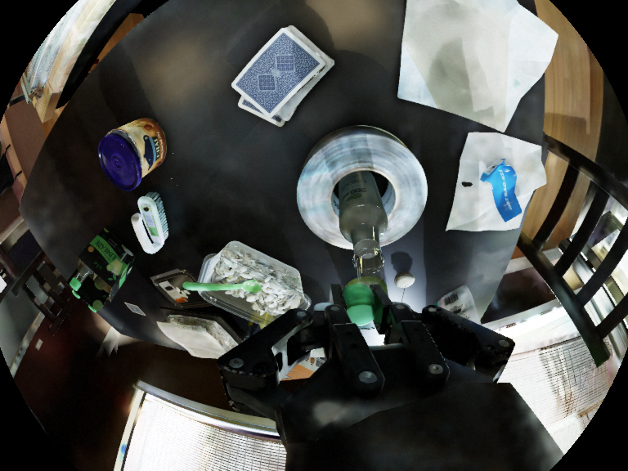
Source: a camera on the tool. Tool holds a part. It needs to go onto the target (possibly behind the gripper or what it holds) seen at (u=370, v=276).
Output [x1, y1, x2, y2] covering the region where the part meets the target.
[290, 250, 400, 360]
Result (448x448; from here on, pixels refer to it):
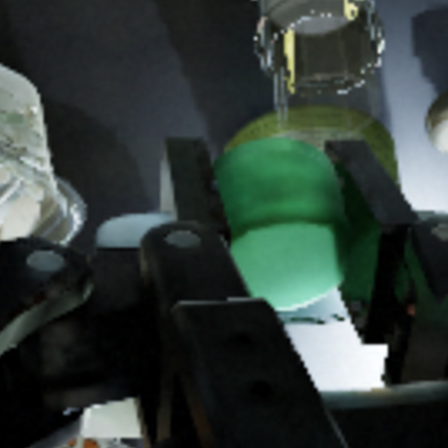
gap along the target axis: 15 mm
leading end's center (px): x=266, y=189
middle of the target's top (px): x=328, y=108
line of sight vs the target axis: 49.3°

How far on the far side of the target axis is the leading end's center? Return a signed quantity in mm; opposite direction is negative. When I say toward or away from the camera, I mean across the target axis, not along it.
+3

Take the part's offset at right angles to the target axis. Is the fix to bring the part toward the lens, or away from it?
Toward the lens, 3 mm.
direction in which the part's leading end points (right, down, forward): [0.01, -0.48, 0.88]

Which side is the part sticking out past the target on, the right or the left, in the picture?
left

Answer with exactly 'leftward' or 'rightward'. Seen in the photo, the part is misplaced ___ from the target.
leftward
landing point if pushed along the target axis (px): x=263, y=125
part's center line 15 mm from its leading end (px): x=278, y=251

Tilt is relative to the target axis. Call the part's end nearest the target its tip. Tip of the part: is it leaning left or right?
Left.
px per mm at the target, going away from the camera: 3.5

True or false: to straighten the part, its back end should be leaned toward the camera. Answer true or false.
false
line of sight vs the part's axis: 45.2°
